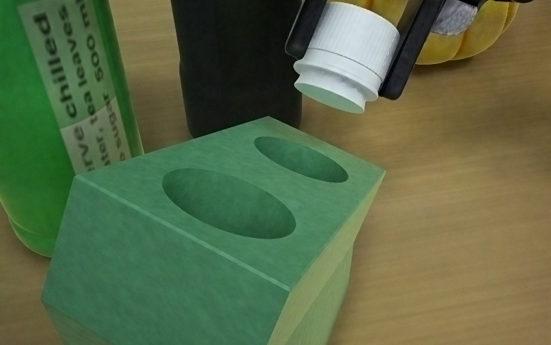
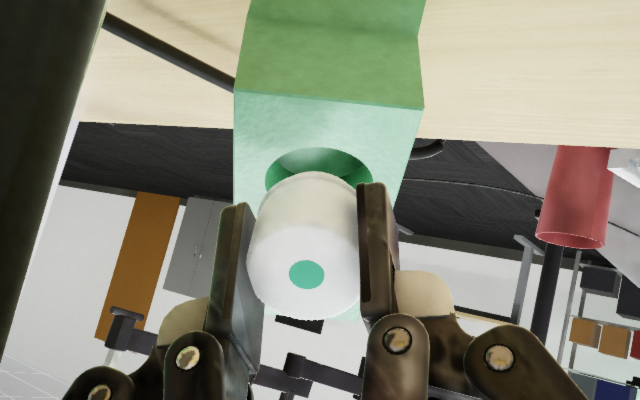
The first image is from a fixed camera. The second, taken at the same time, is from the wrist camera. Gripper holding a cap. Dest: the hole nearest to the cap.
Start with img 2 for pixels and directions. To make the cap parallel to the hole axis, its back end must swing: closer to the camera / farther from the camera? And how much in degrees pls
20° farther
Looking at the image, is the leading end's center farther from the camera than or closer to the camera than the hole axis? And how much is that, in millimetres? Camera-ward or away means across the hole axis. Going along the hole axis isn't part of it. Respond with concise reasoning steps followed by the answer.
Img 2: leading end at (315, 211), hole at (318, 185)
Img 1: leading end at (328, 98), hole at (301, 158)
Let g be the gap along the axis, d the offset away from img 2's camera, and s the offset to the right in img 2
s ≈ -0.6 mm
In img 2 it looks 7.4 mm out along the axis: 0.76 g + 0.65 d = 7.4
In img 1 it looks 22.3 mm out along the axis: 0.96 g - 0.27 d - 0.04 s = 22.3
Solving: g = 19.9 mm, d = -11.8 mm
Final answer: 11.8 mm closer
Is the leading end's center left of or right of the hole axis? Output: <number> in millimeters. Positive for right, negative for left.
-0.6
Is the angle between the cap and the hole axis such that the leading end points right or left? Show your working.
Leading end at (315, 211)
20 mm back along its center line: (309, 253)
If it were straight, that would be at (312, 272)
The difference has a component of 3.7 px left
At about 3.95 px/mm, that's 3.7 / 3.95 = 0.9 mm
Its back end leans asin(0.9 / 20) = 3° that way, so its leading end points right
Final answer: Right
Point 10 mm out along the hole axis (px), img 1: (312, 131)
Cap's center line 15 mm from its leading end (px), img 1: (344, 58)
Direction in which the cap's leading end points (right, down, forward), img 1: [-0.38, 0.93, -0.03]
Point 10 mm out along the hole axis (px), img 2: (317, 210)
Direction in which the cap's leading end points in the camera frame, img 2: [0.07, -0.51, 0.86]
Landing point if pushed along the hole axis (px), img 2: (318, 159)
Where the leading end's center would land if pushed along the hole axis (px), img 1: (307, 151)
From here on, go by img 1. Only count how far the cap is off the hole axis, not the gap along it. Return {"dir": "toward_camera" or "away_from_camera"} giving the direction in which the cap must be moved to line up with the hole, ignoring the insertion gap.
{"dir": "toward_camera"}
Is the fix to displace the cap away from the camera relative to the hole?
No
